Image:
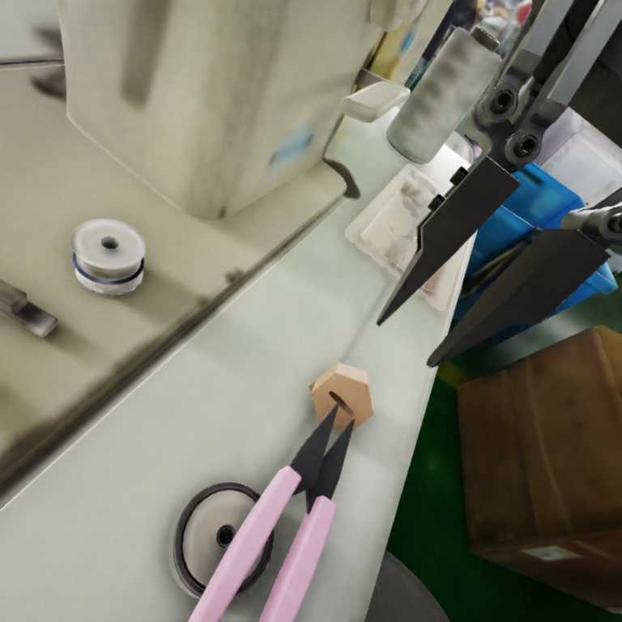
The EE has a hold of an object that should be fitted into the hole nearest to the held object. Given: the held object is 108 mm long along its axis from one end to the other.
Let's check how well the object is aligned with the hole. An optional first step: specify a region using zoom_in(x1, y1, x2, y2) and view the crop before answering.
zoom_in(280, 350, 440, 510)
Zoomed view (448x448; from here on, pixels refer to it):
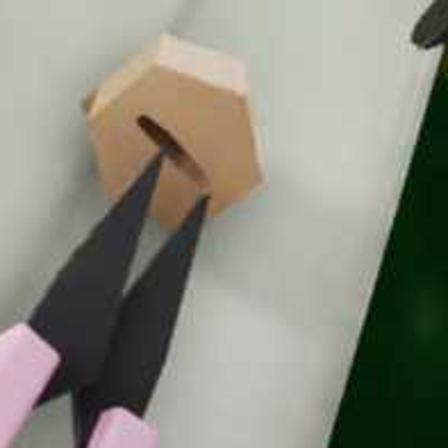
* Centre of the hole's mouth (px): [174, 151]
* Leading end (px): [185, 171]
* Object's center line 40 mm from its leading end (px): [53, 429]
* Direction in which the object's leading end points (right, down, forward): [0.45, -0.55, 0.71]
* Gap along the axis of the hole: 3.2 mm
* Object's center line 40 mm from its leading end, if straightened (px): [162, 342]
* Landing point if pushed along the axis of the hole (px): [186, 161]
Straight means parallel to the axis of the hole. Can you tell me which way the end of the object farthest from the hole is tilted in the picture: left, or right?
Left
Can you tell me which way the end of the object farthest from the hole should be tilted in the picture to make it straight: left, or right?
Right
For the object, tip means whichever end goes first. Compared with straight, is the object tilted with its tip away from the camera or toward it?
It's tilted with its tip toward the camera.
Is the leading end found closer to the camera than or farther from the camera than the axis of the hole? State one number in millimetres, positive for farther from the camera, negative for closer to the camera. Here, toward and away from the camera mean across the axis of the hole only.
1.2
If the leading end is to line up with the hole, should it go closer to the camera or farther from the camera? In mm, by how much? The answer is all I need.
Closer, 1.2 mm
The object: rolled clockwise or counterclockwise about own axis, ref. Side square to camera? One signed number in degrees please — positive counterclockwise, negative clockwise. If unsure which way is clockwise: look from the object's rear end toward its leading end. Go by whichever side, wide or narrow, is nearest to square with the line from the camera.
-26
